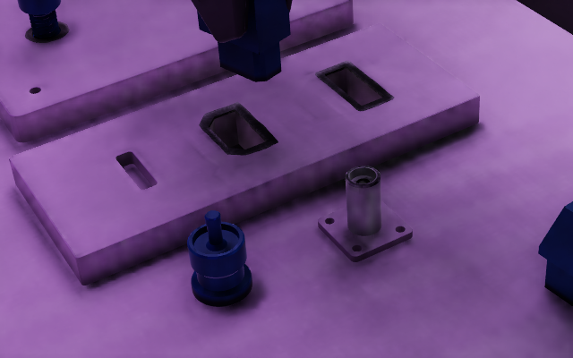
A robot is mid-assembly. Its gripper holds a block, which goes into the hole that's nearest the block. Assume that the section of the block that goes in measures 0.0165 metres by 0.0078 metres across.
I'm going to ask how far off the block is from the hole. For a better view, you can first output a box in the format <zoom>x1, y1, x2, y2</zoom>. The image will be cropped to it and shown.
<zoom>180, 10, 350, 180</zoom>
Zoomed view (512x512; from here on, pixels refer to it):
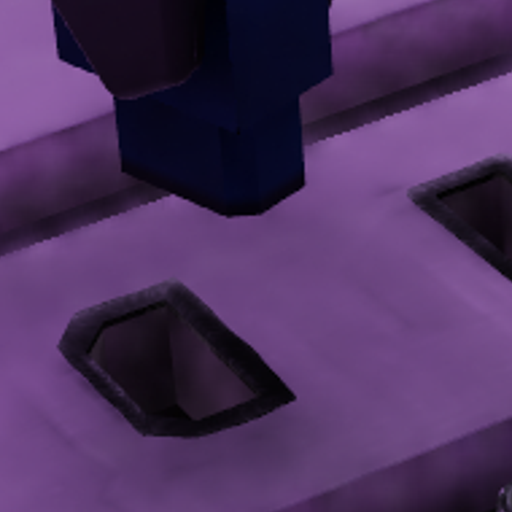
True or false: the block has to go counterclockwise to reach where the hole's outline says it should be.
False.
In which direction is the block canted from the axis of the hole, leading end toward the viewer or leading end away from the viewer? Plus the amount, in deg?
0 degrees
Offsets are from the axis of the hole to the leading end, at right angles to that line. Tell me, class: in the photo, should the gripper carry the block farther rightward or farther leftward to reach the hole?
It should carry it farther leftward.
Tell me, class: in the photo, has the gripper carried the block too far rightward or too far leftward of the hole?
It has carried it too far rightward.
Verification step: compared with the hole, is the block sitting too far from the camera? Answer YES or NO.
YES
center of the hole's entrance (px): (164, 364)
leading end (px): (205, 174)
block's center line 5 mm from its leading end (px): (200, 124)
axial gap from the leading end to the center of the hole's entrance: 15.6 mm
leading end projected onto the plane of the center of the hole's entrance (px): (220, 323)
